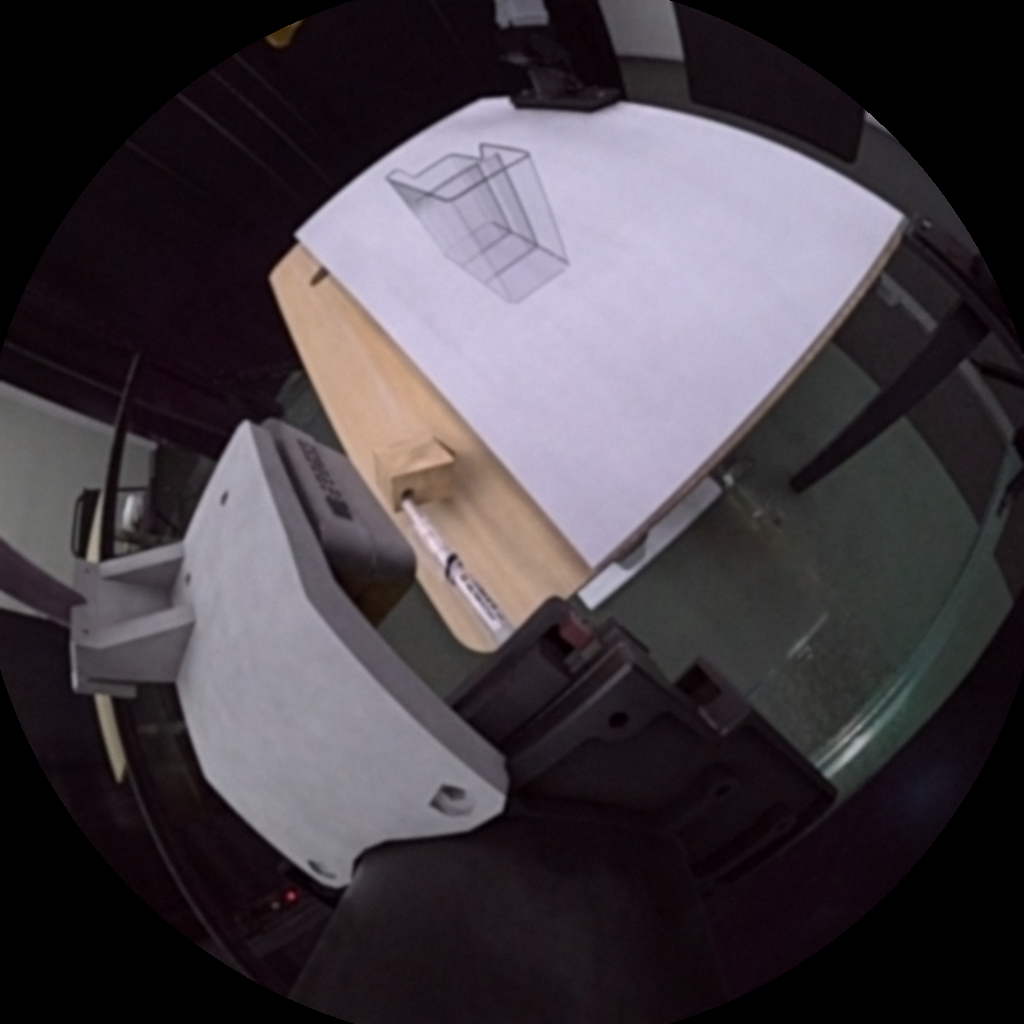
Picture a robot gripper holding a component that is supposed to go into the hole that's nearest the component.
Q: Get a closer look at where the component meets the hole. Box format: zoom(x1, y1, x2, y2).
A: zoom(350, 460, 450, 560)
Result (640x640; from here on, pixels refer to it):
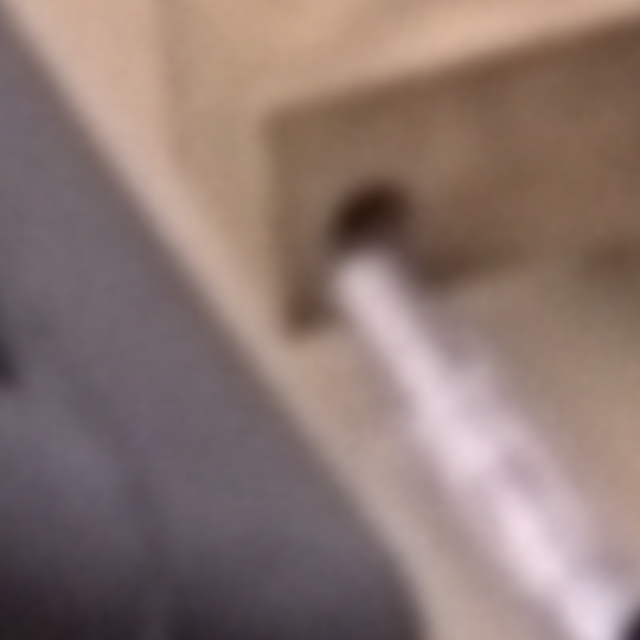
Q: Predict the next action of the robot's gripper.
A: Shift the component 4 mm right and 2 mm to the near side. Then push it straight in.
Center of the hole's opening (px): (371, 222)
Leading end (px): (353, 266)
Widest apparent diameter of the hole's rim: 93 px
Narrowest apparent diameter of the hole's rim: 69 px
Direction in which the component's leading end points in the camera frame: [-0.59, -0.58, 0.57]
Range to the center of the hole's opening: 21.0 cm
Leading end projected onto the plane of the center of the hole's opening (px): (348, 259)
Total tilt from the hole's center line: 2°
